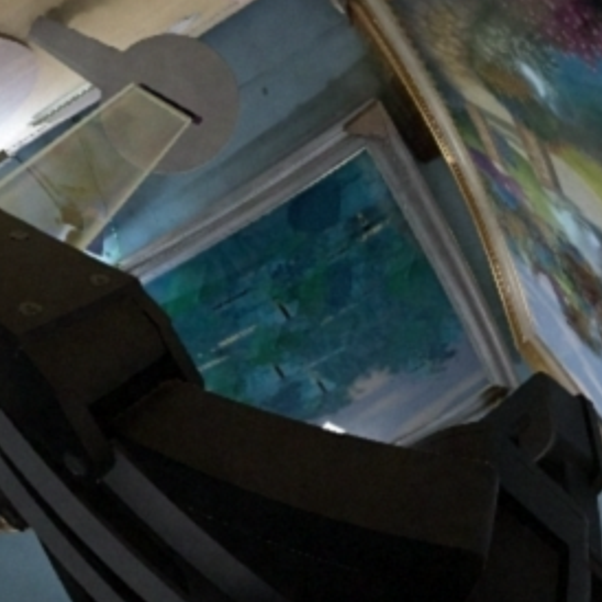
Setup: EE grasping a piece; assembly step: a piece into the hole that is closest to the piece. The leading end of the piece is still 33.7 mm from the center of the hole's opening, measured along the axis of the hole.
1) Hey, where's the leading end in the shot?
[162, 102]
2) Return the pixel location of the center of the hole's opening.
[169, 104]
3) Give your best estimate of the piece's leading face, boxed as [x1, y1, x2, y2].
[134, 82, 191, 121]
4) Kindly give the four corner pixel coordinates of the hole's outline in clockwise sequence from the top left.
[144, 85], [198, 116], [194, 123], [140, 92]
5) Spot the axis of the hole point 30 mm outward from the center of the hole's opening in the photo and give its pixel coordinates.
[167, 106]
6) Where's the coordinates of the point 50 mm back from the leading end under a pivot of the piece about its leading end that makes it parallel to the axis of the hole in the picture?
[156, 106]
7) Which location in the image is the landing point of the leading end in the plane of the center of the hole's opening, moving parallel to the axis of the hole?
[165, 100]
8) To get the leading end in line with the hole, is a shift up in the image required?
no
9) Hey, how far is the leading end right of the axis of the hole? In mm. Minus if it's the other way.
-2.2
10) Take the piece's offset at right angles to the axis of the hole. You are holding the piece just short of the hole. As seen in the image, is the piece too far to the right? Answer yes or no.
No
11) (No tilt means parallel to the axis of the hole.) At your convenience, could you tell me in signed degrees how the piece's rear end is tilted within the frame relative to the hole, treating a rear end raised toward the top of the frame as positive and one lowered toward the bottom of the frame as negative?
-14°
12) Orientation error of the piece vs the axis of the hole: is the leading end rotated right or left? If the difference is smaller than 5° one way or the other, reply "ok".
right
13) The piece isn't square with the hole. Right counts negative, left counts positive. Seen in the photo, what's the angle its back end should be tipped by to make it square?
-13°
